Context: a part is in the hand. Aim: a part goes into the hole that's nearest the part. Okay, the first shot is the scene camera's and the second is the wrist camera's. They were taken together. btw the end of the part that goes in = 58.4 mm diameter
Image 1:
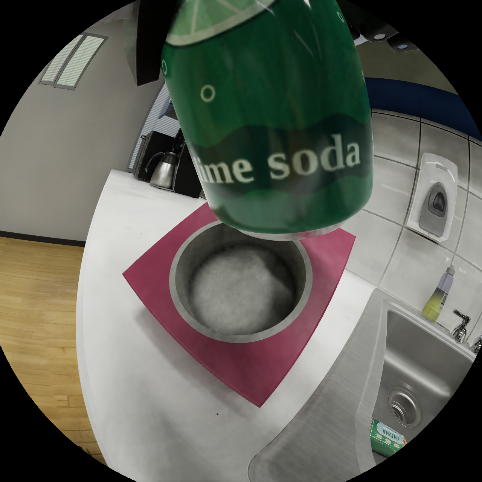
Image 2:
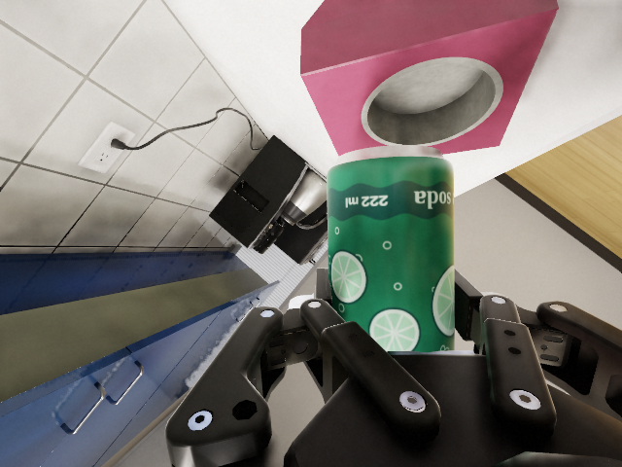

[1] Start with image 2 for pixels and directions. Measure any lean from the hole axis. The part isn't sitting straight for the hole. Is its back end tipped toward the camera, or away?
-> Away

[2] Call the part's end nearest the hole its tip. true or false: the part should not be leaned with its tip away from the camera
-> false

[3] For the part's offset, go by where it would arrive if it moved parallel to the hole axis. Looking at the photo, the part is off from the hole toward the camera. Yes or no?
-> Yes

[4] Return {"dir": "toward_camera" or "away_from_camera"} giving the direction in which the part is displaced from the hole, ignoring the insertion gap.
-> {"dir": "toward_camera"}

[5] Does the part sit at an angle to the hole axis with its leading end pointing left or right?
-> right

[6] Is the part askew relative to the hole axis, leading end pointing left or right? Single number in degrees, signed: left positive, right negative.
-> -4.5

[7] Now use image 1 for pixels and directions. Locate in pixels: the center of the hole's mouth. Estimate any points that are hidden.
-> (239, 267)

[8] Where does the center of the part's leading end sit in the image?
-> (291, 202)

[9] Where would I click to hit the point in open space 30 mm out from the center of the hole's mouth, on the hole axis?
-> (233, 220)

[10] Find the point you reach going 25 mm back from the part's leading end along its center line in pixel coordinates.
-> (280, 135)

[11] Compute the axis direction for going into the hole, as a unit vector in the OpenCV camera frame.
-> [0.06, 0.63, 0.77]

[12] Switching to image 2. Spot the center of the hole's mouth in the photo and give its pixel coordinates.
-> (427, 111)

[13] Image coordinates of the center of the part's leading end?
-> (386, 156)

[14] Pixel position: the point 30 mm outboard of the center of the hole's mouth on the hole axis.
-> (433, 163)

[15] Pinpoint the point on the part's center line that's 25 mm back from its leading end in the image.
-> (387, 208)

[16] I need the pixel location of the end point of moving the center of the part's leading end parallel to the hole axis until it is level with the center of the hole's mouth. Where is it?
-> (383, 106)

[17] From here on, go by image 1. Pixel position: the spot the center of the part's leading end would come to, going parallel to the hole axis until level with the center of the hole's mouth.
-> (283, 248)

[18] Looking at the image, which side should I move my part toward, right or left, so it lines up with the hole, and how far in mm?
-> Left, 20.2 mm
